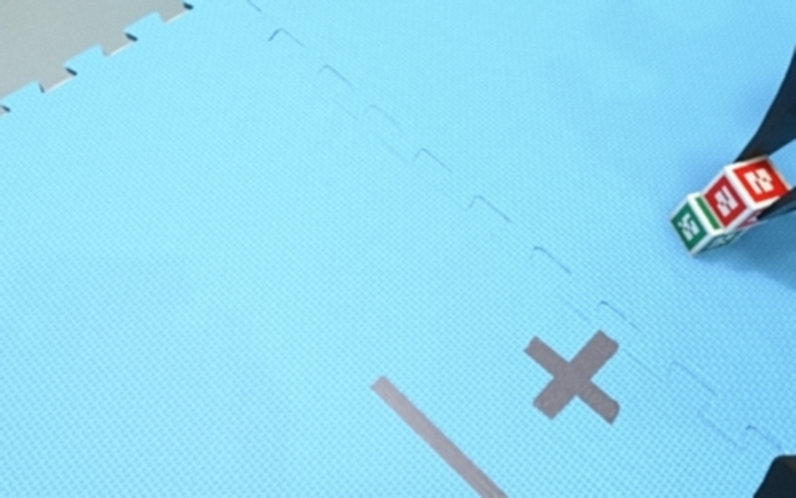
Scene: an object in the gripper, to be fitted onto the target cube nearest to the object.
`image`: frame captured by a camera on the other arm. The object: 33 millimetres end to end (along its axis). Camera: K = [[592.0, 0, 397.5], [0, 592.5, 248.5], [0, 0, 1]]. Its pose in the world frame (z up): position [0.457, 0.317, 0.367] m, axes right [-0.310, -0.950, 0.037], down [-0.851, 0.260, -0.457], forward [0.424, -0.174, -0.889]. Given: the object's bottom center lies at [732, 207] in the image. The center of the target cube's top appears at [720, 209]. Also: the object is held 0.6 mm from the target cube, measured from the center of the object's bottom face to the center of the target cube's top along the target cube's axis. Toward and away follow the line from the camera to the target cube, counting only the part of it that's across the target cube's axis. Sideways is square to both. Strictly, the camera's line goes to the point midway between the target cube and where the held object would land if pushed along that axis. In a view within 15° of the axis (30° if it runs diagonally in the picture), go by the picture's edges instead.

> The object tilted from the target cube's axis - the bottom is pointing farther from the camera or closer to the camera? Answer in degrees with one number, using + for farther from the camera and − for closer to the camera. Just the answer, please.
0

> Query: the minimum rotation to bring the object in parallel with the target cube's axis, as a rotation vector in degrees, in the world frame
[0, 0, 0]

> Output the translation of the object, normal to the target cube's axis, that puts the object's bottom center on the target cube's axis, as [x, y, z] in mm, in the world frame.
[1.7, 7.5, 0.0]

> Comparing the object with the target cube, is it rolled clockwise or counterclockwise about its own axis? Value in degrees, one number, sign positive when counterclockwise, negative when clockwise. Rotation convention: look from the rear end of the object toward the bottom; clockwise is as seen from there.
1

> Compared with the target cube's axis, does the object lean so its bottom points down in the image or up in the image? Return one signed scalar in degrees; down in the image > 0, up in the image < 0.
-1

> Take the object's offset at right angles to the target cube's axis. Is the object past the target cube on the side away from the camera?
Yes

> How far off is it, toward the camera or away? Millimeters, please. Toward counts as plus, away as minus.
-6.2 mm

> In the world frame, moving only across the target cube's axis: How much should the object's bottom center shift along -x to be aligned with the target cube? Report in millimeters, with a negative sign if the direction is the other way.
-1.7

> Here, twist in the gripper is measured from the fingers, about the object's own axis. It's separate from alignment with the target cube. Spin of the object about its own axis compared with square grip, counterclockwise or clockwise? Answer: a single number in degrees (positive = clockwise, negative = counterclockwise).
0
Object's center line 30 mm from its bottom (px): [758, 183]
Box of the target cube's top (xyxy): [687, 183, 755, 235]
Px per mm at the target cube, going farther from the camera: 1.2
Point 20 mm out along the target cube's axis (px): [736, 193]
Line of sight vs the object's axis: 44°
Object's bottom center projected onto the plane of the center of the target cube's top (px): [731, 208]
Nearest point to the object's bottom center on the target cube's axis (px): [721, 208]
